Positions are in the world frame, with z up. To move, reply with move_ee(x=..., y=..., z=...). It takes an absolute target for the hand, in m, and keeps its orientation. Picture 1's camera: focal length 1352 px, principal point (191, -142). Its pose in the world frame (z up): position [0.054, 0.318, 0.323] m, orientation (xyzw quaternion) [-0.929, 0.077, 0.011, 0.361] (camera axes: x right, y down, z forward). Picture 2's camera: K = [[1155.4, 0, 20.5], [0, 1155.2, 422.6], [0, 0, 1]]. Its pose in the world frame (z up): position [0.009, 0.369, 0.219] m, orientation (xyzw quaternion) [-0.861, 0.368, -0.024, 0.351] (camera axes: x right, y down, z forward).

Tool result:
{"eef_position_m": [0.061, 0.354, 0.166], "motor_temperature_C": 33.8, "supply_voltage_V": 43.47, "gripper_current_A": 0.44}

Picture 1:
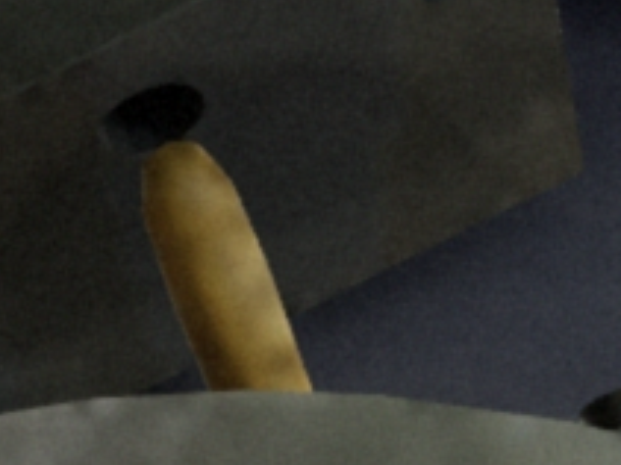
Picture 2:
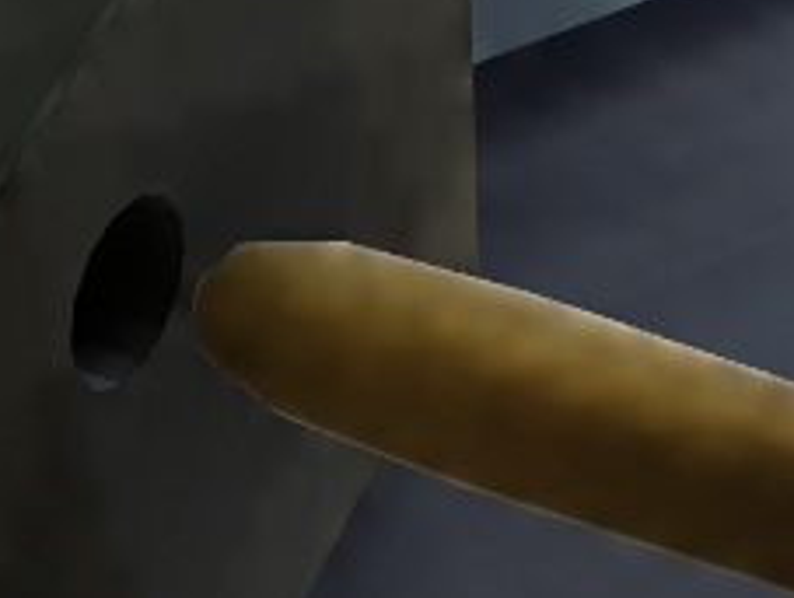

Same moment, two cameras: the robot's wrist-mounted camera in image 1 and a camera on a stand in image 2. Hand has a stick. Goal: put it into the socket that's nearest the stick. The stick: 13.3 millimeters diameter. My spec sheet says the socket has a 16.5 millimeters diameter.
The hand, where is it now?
[0.061, 0.354, 0.166]

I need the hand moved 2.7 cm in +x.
move_ee(x=0.088, y=0.354, z=0.166)

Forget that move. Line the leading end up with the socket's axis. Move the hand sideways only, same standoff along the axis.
move_ee(x=0.061, y=0.354, z=0.163)

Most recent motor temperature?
33.8 C
